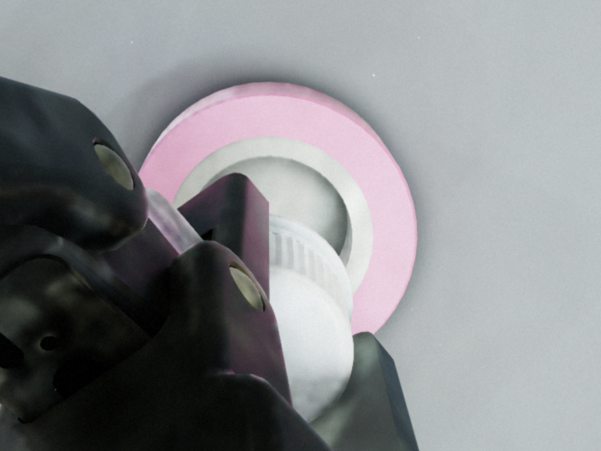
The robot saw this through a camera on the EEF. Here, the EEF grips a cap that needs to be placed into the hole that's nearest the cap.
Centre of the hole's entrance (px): (268, 236)
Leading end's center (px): (256, 298)
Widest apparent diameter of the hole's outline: 166 px
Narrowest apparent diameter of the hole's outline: 159 px
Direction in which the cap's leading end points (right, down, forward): [0.11, -0.26, 0.96]
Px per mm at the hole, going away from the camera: 5.4
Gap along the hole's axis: 32 mm
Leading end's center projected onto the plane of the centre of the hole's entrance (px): (256, 237)
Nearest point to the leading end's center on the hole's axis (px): (271, 297)
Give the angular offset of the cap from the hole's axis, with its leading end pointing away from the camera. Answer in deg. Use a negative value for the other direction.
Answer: -7
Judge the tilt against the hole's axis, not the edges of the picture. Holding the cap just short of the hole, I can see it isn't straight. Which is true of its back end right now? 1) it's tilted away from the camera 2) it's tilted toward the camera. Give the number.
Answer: 1
